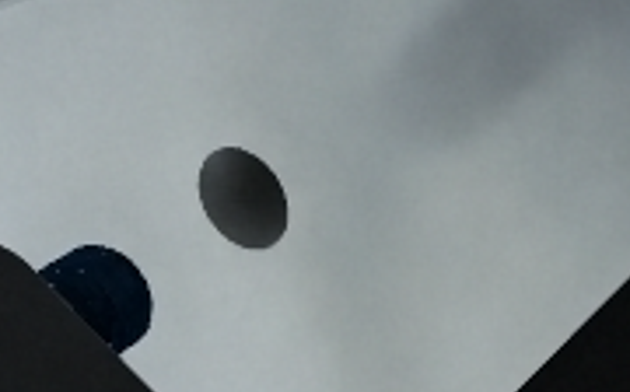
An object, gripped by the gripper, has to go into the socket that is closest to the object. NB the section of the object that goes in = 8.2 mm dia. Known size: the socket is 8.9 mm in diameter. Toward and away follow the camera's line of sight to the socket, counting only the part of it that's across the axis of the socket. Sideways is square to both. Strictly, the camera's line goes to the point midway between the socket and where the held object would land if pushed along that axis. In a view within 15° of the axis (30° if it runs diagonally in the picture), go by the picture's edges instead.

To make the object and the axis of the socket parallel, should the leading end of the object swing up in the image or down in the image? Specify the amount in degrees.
0°

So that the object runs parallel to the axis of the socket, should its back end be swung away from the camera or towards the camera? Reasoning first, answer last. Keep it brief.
Leading end at (102, 297)
10 mm back along its center line: (34, 340)
If it were straight, that would be at (13, 356)
The difference has a component of 22.9 px towards the camera
At about 9.26 px/mm, that's 22.9 / 9.26 = 2.5 mm
Its back end leans asin(2.5 / 10) = 14° that way, so its leading end points away from the camera
Answer: Away

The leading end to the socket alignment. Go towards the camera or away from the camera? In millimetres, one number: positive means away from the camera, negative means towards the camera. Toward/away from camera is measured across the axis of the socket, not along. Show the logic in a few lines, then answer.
Leading end at (102, 297), socket at (241, 199)
Gap along the axis ≈ 27.7 mm
Pushed straight in, it lands at (317, 156)
Its miss has a component of 87.0 px towards the camera
Scale that way ≈ 8.9 px/mm
Offset = 87.0 / 8.9 = 9.8 mm
Answer: 9.8

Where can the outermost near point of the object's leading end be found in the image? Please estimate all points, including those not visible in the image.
(143, 271)

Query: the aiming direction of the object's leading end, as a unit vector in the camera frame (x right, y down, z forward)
[0.44, -0.23, 0.87]

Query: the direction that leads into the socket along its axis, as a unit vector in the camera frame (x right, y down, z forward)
[0.60, -0.35, 0.72]

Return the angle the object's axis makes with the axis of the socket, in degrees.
14°
